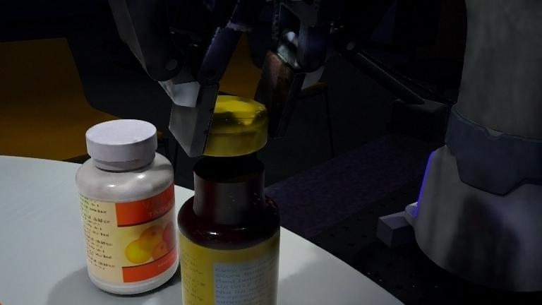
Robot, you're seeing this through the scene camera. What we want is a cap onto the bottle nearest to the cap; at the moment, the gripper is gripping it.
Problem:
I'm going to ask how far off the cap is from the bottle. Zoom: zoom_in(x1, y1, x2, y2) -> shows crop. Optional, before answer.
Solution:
zoom_in(160, 60, 310, 210)
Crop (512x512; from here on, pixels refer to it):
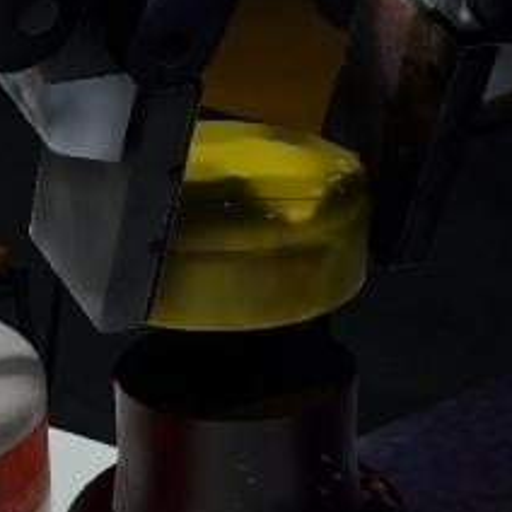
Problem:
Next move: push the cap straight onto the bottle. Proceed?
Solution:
No. Shift the cap 2.0 mm right and 8.7 mm toward the camera. Then slide it straight on.
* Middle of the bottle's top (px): (236, 367)
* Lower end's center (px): (220, 269)
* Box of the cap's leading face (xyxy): [73, 215, 365, 330]
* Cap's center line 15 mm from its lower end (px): (219, 166)
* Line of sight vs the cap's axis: 66.6°
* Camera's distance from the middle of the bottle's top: 25.1 cm
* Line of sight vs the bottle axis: 64.7°
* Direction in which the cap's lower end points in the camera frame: [-0.03, 0.91, 0.42]
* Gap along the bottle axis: 10.8 mm
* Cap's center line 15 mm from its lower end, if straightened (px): (219, 165)
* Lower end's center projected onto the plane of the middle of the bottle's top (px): (221, 340)
